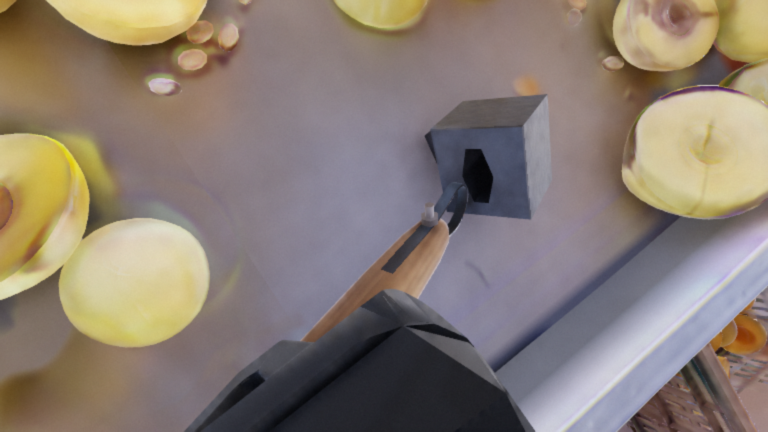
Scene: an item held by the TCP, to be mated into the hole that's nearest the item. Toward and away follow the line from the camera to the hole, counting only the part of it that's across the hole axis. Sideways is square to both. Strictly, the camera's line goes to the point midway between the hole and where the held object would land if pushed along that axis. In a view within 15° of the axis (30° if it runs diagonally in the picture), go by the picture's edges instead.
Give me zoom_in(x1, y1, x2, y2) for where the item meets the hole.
zoom_in(350, 120, 570, 340)
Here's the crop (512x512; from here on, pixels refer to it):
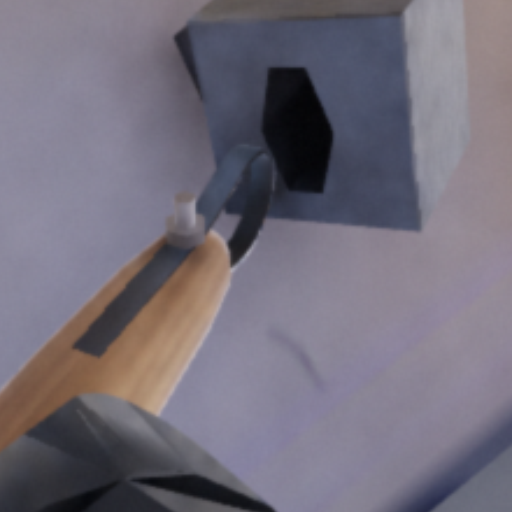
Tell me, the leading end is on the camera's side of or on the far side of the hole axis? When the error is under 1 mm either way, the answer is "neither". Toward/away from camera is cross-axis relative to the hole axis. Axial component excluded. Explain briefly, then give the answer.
Leading end at [264, 172], hole at [296, 132]
Gap along the axis ≈ 2.9 mm
Pushed straight in, it lands at [271, 163]
Its miss has a component of 40.7 px away from the camera
Scale that way ≈ 4.8 px/mm
Offset = 40.7 / 4.8 = 8.5 mm
Answer: far side
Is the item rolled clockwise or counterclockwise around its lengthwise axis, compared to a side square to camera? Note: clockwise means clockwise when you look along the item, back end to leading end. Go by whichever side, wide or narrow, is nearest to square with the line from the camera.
counterclockwise
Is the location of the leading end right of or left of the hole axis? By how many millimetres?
0.0 mm
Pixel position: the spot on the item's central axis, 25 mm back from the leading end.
[200, 253]
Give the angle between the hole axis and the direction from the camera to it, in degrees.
36
